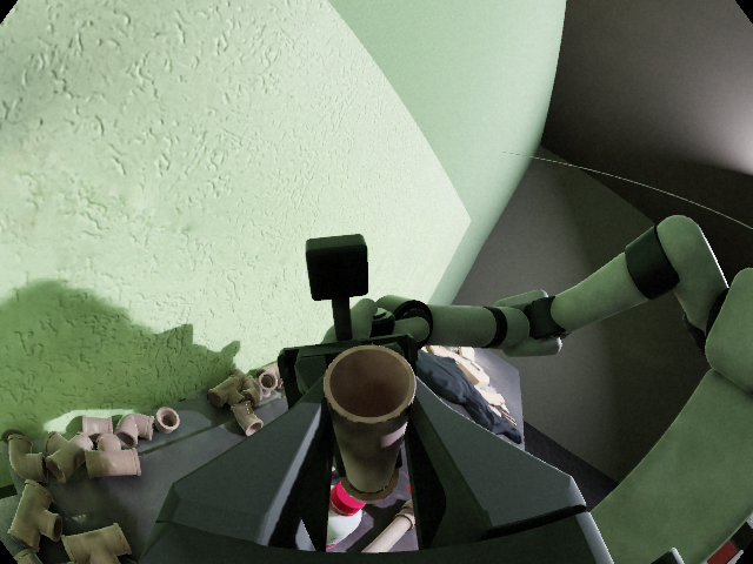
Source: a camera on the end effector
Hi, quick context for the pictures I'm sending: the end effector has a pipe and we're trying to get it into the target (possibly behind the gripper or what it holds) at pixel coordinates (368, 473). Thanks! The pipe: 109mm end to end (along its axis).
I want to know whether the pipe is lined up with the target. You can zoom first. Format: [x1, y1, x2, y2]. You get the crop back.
[320, 370, 470, 520]
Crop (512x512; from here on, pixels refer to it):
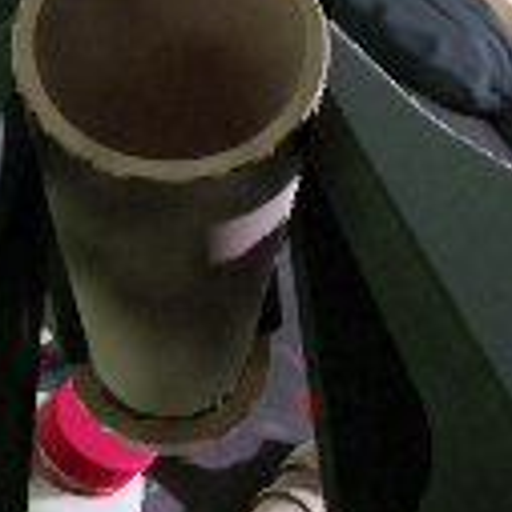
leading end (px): [169, 344]
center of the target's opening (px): [167, 350]
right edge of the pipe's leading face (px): [247, 341]
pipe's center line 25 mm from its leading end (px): [169, 308]
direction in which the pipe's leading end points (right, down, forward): [-0.02, 0.74, 0.67]
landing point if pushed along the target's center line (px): [170, 360]
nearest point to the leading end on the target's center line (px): [166, 334]
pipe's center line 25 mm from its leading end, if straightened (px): [168, 298]
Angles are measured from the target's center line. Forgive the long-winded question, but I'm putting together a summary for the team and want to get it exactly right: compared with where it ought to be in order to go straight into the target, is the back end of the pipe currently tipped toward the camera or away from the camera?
Toward
